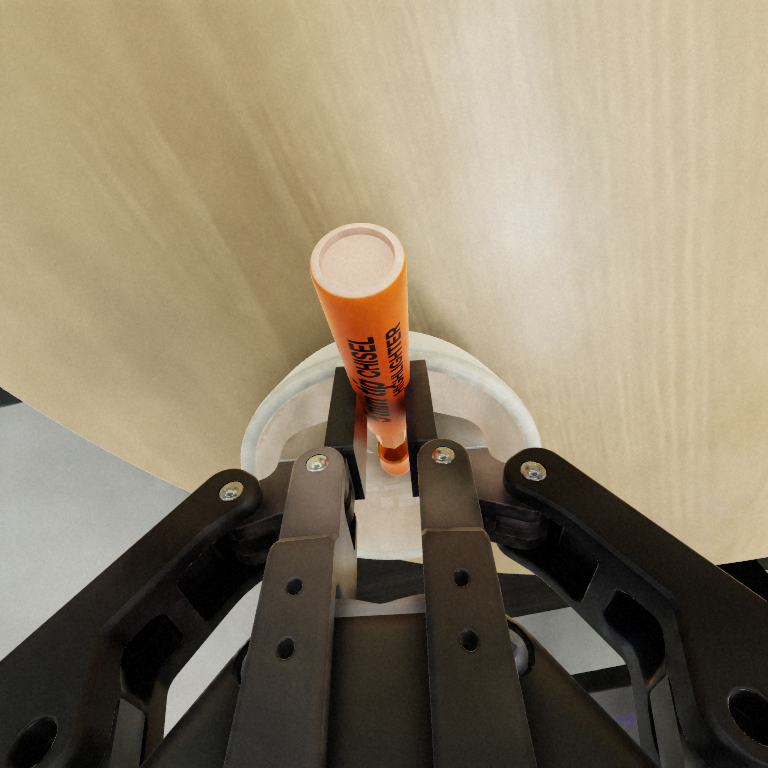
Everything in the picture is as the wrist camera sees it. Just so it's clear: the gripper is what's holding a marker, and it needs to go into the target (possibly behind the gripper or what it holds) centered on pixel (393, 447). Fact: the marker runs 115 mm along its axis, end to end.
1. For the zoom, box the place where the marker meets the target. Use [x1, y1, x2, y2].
[340, 390, 440, 490]
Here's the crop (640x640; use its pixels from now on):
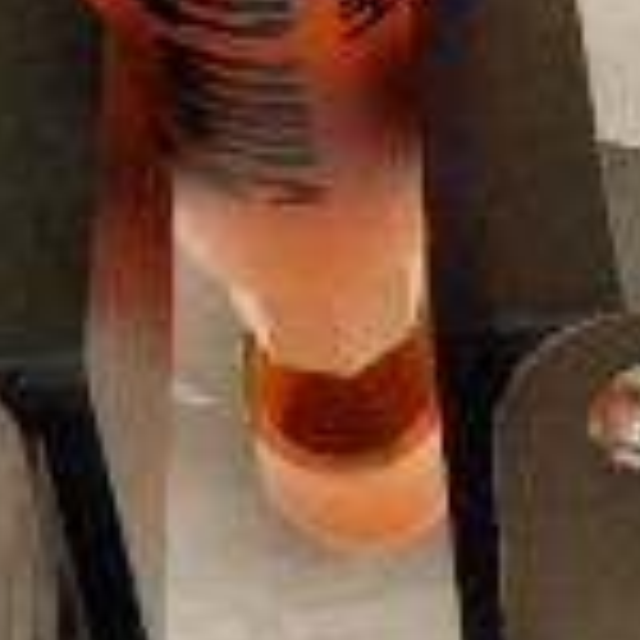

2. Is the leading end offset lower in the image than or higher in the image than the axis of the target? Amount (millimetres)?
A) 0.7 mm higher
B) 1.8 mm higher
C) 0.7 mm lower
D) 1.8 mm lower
D
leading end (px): (329, 283)
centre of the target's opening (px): (343, 367)
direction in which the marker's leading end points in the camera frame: [0.07, 0.39, 0.92]
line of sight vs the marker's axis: 16°
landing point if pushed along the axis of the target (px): (351, 388)
